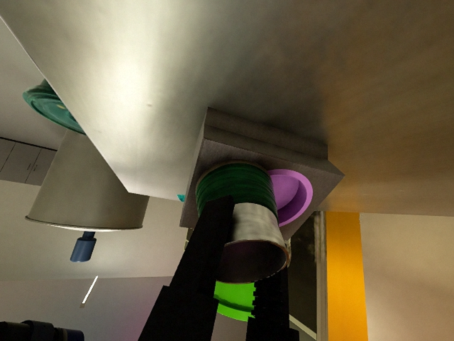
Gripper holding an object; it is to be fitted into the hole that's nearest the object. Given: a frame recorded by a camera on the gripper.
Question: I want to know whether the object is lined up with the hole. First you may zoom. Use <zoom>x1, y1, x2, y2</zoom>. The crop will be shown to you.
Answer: <zoom>70, 60, 330, 320</zoom>
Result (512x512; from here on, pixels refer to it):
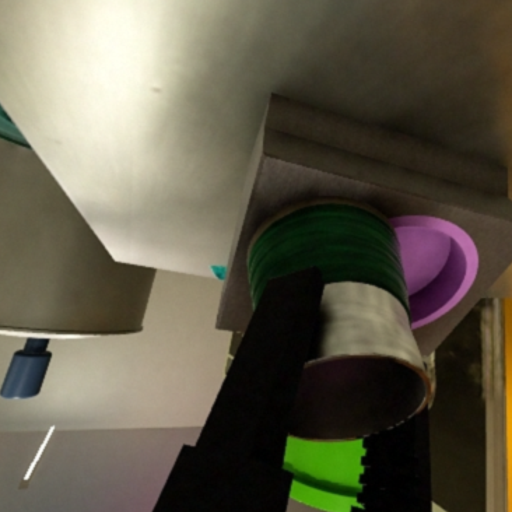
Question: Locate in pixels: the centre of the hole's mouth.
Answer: (395, 283)
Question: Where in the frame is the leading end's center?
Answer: (323, 259)
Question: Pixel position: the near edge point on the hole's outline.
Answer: (383, 230)
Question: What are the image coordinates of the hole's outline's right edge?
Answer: (466, 264)
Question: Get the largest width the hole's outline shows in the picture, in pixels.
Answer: 146 px
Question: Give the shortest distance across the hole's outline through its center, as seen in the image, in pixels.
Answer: 96 px
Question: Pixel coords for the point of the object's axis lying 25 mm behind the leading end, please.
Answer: (331, 312)
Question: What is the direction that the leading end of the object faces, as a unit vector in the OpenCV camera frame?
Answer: [-0.07, -0.57, 0.82]
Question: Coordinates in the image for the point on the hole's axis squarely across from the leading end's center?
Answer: (395, 284)
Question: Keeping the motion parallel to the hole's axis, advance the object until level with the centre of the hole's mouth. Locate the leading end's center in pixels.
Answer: (323, 258)
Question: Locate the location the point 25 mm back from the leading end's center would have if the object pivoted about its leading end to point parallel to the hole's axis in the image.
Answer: (333, 312)
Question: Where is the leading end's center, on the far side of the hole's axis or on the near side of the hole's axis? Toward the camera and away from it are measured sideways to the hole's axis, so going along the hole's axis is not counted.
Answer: near side
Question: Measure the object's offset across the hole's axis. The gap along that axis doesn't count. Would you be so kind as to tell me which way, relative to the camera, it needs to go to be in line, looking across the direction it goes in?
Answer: Away from the camera
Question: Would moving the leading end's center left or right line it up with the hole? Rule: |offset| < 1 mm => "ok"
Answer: right
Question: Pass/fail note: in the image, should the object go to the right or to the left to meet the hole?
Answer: To the right
